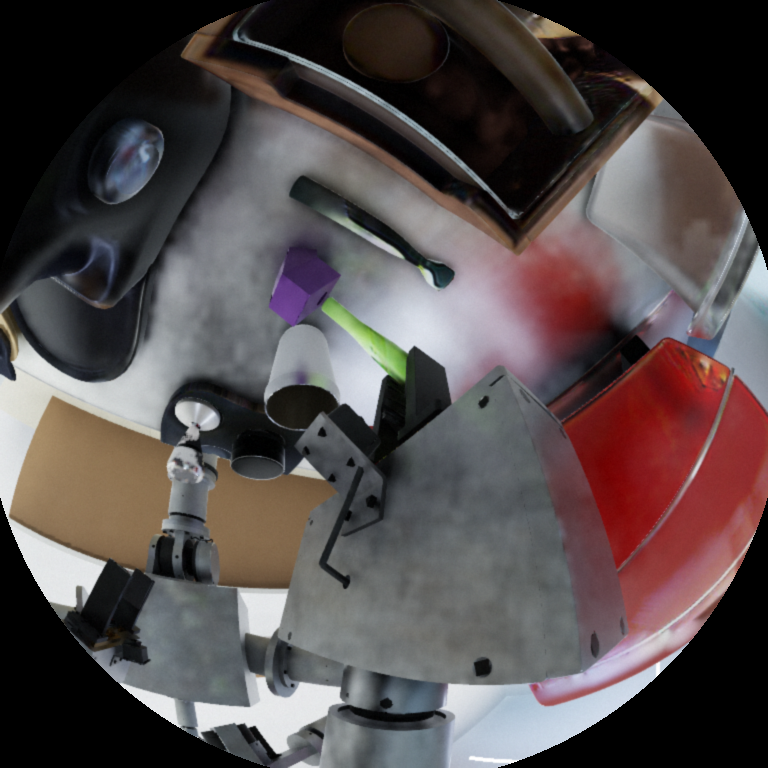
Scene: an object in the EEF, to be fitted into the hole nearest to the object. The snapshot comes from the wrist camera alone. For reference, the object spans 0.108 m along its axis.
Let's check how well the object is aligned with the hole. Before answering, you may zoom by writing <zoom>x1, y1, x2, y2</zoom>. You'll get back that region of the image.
<zoom>290, 260, 390, 360</zoom>
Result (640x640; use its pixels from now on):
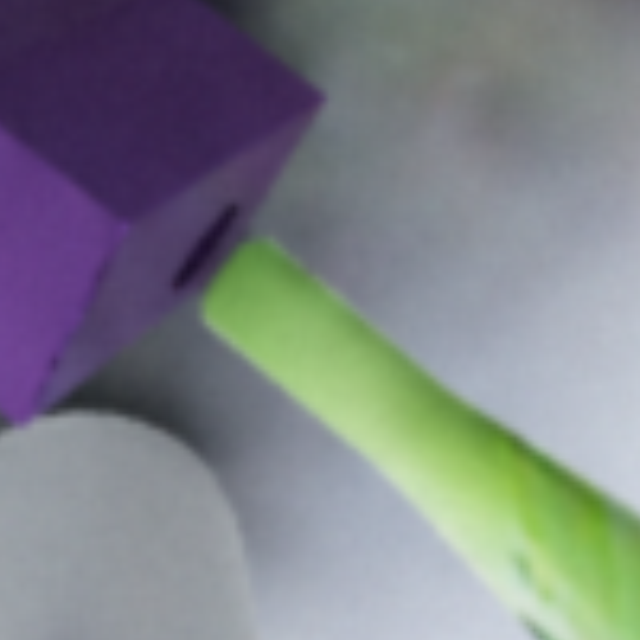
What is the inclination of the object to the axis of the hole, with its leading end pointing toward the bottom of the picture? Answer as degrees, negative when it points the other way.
-2
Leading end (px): [222, 267]
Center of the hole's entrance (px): [204, 248]
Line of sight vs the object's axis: 79°
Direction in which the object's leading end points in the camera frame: [-0.76, -0.64, -0.16]
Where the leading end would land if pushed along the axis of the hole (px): [206, 255]
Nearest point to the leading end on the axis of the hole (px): [220, 260]
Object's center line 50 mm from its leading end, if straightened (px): [579, 553]
